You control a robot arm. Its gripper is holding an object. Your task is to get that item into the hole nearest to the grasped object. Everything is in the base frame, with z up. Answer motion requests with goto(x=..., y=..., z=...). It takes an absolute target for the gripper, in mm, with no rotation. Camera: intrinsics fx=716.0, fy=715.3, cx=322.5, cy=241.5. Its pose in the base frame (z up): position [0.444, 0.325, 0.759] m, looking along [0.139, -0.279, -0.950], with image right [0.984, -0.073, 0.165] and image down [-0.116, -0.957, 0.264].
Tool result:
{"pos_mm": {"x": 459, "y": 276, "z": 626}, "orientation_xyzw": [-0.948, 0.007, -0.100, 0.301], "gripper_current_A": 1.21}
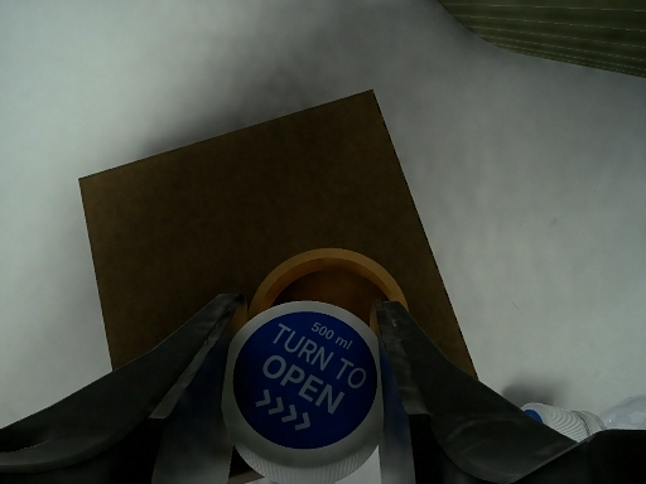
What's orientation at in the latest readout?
[-0.948, 0.007, -0.100, 0.301]
